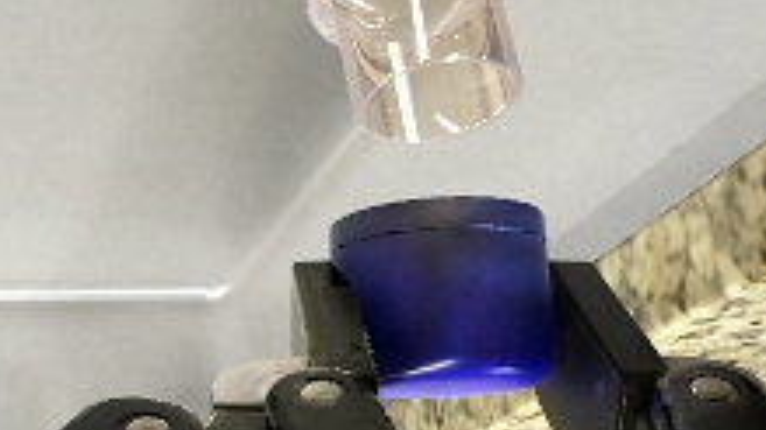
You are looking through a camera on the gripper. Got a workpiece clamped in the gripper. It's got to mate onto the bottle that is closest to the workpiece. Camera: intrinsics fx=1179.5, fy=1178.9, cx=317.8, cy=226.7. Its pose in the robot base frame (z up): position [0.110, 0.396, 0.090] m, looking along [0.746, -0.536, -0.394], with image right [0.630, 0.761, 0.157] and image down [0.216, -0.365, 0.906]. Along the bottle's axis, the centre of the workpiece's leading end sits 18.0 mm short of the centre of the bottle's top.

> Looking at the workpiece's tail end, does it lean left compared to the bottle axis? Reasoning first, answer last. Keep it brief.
Leading end at (435,224)
20 mm back along its center line: (445,364)
If it were straight, that would be at (464,357)
The difference has a component of 20.5 px left
At about 7.33 px/mm, that's 20.5 / 7.33 = 2.8 mm
Its tail end leans asin(2.8 / 20) = 8° that way, so its leading end points right
Final answer: Yes
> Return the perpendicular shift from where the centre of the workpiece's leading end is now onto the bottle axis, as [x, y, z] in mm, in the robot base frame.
[0.2, 4.7, 0.0]
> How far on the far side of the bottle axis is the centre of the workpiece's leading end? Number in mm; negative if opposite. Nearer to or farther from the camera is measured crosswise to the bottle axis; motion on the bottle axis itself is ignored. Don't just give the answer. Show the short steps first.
Leading end at (435,224), bottle at (438,101)
Gap along the axis ≈ 18.0 mm
Pushed straight on, it lands at (411,114)
Its miss has a component of 6.7 px farther from the camera
Scale that way ≈ 3.18 px/mm
Offset = 6.7 / 3.18 = 2.1 mm
Final answer: 2.1
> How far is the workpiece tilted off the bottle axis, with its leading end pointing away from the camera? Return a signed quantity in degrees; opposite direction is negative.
-8
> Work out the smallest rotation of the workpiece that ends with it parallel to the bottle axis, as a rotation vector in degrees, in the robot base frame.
[-11, -3, 0]
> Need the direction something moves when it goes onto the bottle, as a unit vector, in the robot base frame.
[0.00, 0.00, -1.00]
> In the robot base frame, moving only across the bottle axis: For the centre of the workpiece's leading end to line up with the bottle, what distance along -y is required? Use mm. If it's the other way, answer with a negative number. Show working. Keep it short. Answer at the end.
Move right ≈ 4.3 mm, along [0.48, 0.88, 0.00]
Move farther from the camera ≈ -2.1 mm, along [0.88, -0.48, 0.00]
y: 4.3 × 0.88 + -2.1 × -0.48 = 4.8 mm
Final answer: -4.8
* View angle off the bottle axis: 62°
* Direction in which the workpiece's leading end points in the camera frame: [-0.04, -0.97, 0.24]
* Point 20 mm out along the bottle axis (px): (466,225)
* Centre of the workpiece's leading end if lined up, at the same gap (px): (464,212)
